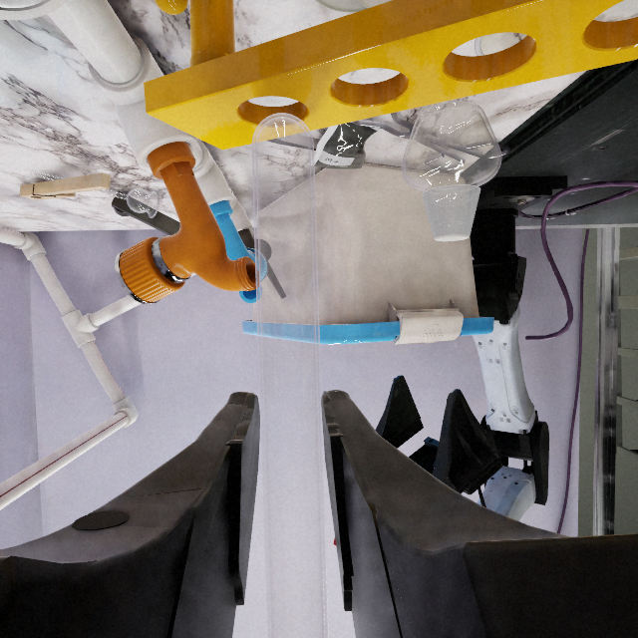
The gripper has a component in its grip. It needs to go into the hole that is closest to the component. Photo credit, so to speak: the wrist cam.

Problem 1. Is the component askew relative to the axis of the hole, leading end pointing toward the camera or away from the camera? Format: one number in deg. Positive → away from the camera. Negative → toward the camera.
1
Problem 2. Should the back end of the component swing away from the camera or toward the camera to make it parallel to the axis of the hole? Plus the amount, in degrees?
away, 1°
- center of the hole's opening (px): (273, 112)
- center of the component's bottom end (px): (282, 115)
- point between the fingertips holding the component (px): (289, 381)
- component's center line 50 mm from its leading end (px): (286, 274)
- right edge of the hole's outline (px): (308, 113)
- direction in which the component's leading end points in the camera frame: [-0.03, -1.00, -0.01]
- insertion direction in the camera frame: [-0.03, -1.00, -0.02]
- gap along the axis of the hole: 1 mm
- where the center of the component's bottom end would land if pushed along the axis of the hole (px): (282, 113)
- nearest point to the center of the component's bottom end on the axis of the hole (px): (273, 115)
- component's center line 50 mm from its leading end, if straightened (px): (286, 274)
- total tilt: 1°
